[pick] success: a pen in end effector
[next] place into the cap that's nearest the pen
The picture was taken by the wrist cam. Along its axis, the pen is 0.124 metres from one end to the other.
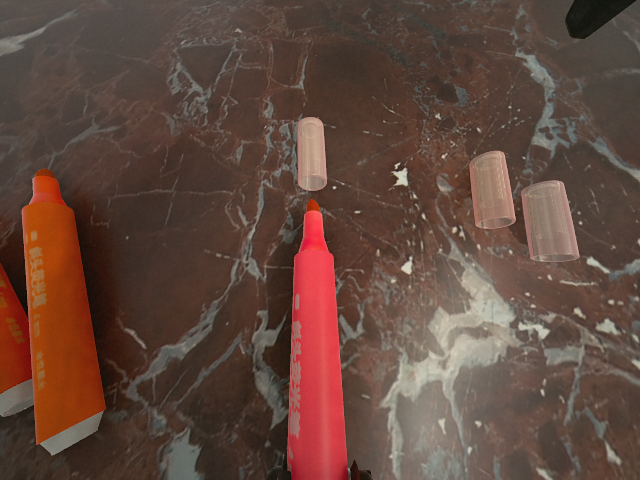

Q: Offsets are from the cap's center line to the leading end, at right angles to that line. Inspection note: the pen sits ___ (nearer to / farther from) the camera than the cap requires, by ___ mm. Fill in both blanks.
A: Nearer to, 8.1 mm
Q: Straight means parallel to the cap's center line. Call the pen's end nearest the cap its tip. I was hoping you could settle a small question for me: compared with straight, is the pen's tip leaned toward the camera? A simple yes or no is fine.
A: No
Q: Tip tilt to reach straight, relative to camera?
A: 10° toward the camera.
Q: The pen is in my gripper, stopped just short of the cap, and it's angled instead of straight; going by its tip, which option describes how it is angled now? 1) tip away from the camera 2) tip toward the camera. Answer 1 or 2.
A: 1
